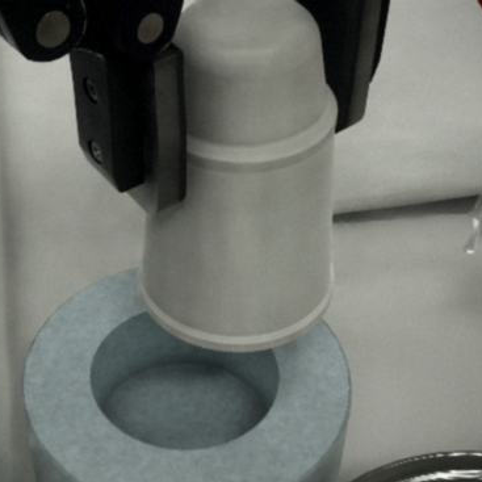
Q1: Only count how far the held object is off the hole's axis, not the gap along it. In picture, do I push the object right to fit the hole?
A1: No

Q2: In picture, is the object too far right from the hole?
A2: Yes

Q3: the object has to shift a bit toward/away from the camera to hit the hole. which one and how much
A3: toward, 7.9 mm

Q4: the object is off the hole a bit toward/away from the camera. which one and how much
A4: away, 7.9 mm
